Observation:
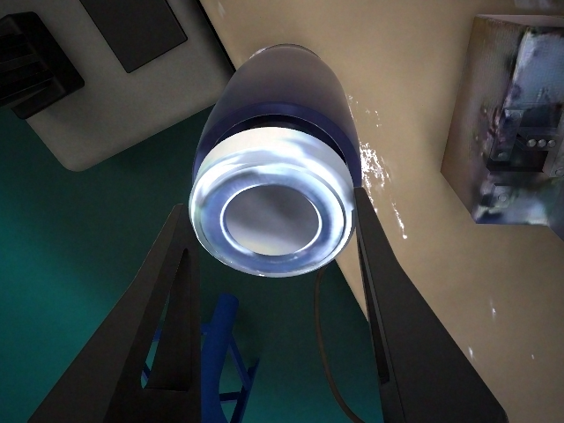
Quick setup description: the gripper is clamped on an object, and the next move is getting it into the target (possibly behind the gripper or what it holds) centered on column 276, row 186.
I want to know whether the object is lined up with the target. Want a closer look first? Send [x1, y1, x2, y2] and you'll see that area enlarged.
[120, 30, 430, 340]
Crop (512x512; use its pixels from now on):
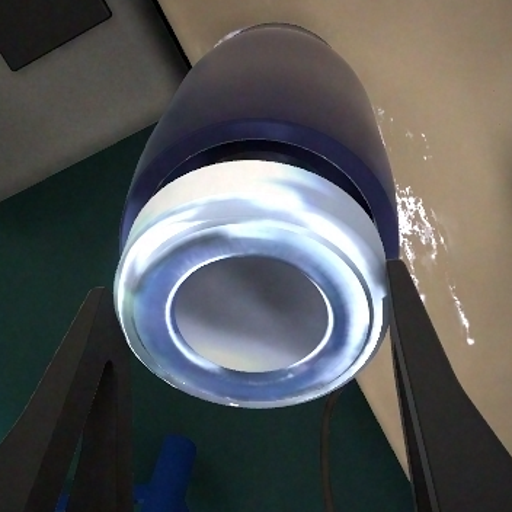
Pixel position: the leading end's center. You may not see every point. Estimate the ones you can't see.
(255, 277)
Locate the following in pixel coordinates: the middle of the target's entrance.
(258, 258)
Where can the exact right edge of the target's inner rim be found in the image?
(378, 272)
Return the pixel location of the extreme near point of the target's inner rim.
(272, 139)
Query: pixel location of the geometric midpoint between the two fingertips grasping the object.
(247, 284)
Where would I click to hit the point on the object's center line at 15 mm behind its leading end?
(251, 320)
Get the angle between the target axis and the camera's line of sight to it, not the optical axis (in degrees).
27 degrees
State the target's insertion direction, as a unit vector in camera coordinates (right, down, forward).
[0.04, -0.50, 0.87]
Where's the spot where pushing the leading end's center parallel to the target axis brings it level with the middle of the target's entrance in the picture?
(258, 244)
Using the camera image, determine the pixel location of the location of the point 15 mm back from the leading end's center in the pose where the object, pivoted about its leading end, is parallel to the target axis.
(251, 310)
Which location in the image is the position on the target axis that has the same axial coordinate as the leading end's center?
(254, 292)
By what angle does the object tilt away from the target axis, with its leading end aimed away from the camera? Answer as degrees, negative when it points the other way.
-10
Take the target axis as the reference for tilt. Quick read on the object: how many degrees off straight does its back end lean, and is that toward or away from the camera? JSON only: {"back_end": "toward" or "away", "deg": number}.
{"back_end": "away", "deg": 10}
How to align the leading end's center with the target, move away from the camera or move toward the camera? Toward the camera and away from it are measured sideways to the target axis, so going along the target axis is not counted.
away
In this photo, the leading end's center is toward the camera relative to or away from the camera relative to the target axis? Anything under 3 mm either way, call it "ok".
toward
